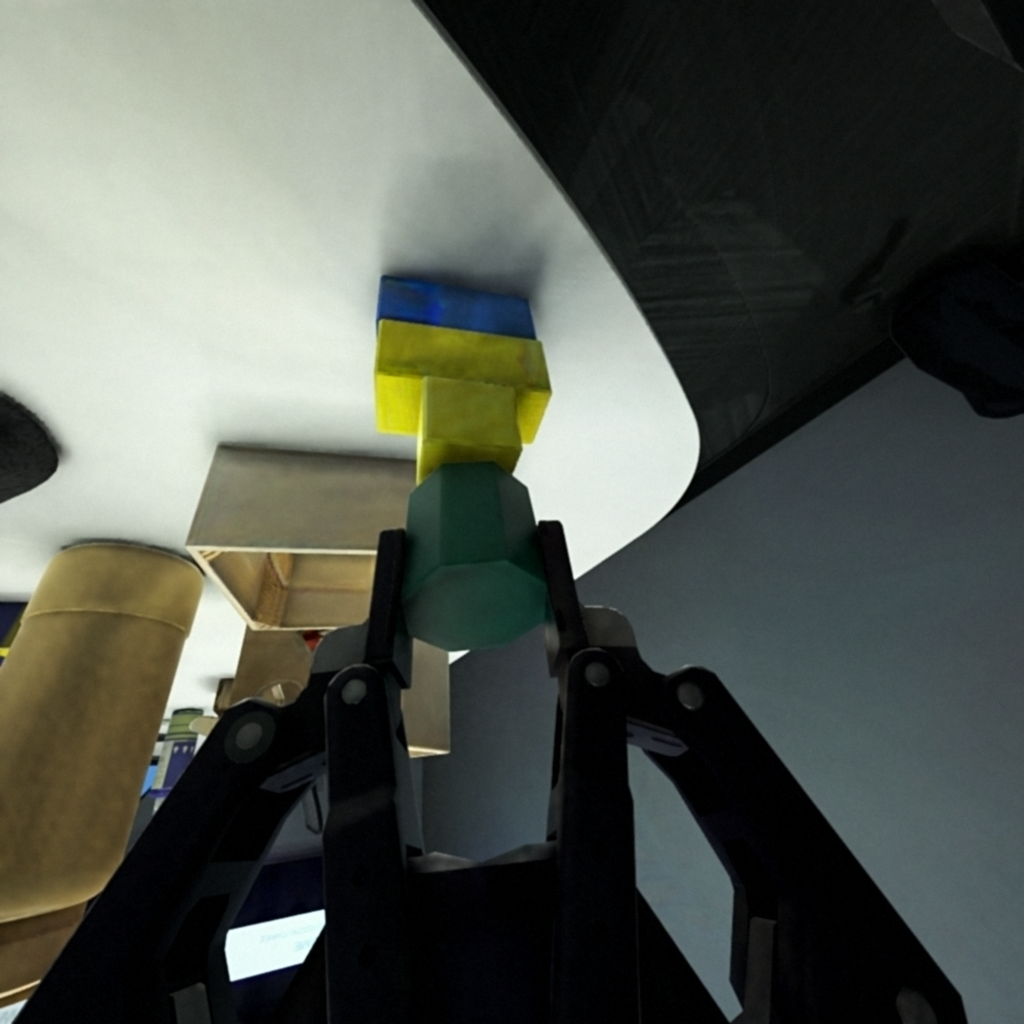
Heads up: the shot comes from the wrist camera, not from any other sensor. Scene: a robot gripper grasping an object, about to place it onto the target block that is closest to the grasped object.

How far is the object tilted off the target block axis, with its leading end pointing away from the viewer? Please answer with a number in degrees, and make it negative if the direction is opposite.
17
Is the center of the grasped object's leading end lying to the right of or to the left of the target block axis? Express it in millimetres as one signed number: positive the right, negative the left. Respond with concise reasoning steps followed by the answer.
Leading end at (469, 508), target block at (467, 474)
Gap along the axis ≈ 8.8 mm
Pushed straight on, it lands at (468, 486)
Its miss has a component of 0.9 px to the right
Scale that way ≈ 3.07 px/mm
Offset = 0.9 / 3.07 = 0.3 mm
Answer: 0.3
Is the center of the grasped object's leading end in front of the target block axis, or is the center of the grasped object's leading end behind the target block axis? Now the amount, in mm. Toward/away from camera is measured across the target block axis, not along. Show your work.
Leading end at (469, 508), target block at (467, 474)
Gap along the axis ≈ 8.8 mm
Pushed straight on, it lands at (468, 486)
Its miss has a component of 12.0 px away from the viewer
Scale that way ≈ 1.78 px/mm
Offset = 12.0 / 1.78 = 6.7 mm
Answer: Behind, 6.7 mm
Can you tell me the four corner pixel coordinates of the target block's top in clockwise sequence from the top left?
(421, 439), (525, 448), (502, 502), (415, 497)
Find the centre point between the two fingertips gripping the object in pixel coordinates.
(473, 538)
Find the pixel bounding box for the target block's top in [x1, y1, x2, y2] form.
[415, 439, 525, 502]
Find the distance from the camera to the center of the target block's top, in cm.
14.2 cm
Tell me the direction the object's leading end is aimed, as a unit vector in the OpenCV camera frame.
[-0.11, -0.66, 0.75]
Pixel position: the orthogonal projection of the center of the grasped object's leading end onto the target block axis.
(468, 497)
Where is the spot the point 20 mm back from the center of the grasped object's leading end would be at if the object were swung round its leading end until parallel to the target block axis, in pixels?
(472, 565)
